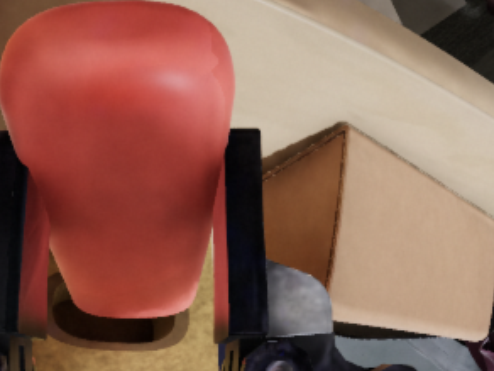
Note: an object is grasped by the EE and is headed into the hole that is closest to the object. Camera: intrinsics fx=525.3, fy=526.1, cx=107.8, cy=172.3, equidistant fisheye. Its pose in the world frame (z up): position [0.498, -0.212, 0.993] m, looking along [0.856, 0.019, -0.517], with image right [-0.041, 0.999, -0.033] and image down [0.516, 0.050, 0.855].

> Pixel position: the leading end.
(133, 285)
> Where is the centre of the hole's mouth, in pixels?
(115, 309)
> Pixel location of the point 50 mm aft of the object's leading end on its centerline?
(127, 217)
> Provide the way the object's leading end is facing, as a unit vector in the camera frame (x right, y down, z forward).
[0.07, 0.52, 0.85]
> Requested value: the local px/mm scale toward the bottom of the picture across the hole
2.9
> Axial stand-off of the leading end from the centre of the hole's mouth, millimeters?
6.6 mm
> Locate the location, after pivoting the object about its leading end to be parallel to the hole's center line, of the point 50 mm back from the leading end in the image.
(181, 220)
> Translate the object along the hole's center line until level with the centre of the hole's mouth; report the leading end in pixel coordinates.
(128, 291)
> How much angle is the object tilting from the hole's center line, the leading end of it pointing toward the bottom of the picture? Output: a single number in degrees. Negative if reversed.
0.6
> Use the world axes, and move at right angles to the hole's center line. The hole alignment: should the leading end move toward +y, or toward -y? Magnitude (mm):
-y, 4.4 mm
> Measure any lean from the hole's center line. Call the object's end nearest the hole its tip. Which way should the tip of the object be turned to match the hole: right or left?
Left
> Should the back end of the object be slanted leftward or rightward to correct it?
It should be slanted rightward.
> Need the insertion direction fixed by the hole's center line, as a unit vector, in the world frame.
[0.99, -0.15, 0.00]
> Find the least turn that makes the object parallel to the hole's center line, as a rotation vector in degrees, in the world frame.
[0, 0, -15]
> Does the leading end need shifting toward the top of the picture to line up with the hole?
no
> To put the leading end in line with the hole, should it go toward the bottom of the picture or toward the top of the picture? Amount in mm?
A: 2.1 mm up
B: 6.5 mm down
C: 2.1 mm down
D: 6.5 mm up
B
